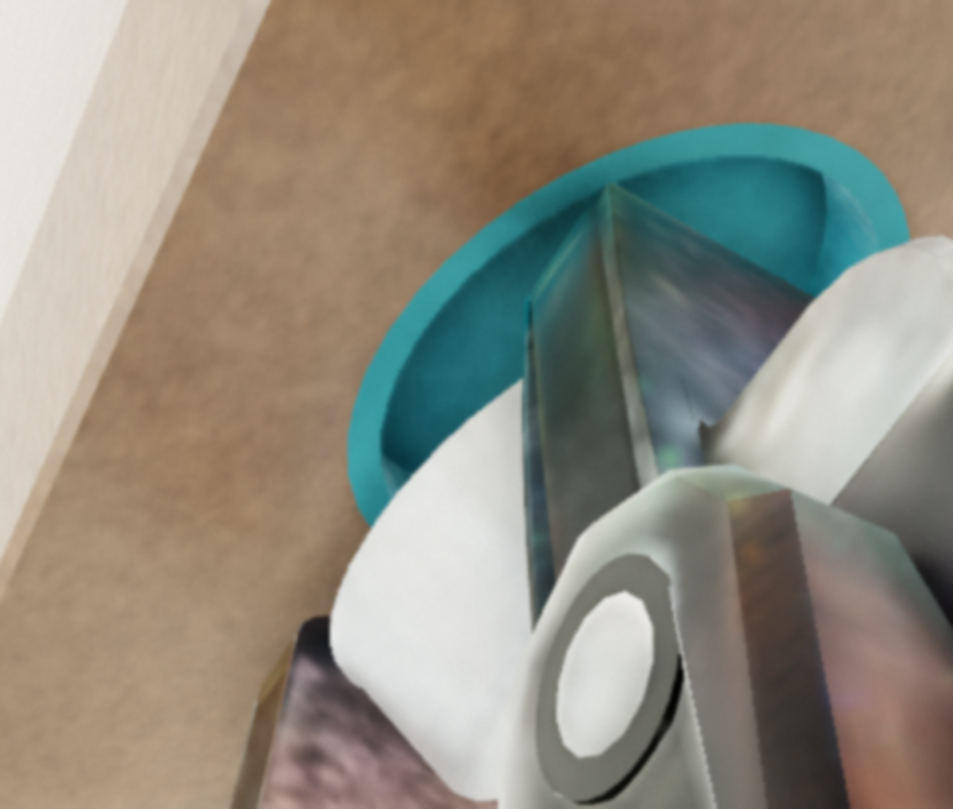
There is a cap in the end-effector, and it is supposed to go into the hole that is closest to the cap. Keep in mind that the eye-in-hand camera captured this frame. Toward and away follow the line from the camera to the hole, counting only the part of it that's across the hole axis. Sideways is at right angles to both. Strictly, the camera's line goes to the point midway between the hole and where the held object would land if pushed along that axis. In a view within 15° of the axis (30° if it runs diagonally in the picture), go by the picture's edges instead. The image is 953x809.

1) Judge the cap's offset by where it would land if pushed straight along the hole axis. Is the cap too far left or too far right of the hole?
left
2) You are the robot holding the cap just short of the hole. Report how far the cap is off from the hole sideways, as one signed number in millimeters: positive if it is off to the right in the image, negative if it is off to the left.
-9 mm
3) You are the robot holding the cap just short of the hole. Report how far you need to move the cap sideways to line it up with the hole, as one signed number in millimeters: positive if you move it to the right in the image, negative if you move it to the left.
+9 mm
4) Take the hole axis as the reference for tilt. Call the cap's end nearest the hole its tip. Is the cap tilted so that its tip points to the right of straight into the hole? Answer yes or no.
no
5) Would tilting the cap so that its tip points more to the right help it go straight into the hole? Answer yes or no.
yes
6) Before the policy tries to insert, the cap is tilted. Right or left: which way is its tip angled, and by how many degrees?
Left, 13.1 degrees
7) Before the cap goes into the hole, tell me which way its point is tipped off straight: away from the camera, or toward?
Toward
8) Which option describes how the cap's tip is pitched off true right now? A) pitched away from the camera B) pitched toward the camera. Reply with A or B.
B
